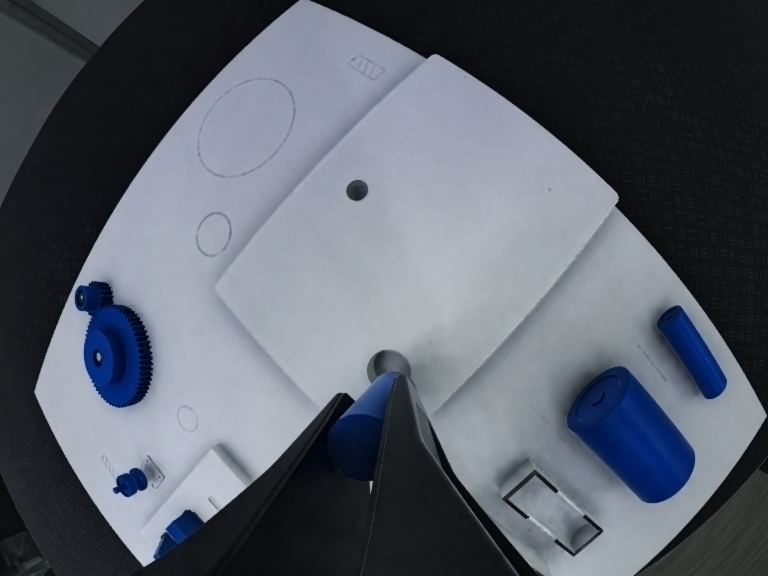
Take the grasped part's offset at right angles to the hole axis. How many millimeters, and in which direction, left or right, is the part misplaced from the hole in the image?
4.3 mm, right
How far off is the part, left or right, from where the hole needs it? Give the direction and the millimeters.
4.3 mm right
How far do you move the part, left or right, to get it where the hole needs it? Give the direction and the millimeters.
4.3 mm left
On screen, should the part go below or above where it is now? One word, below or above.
above
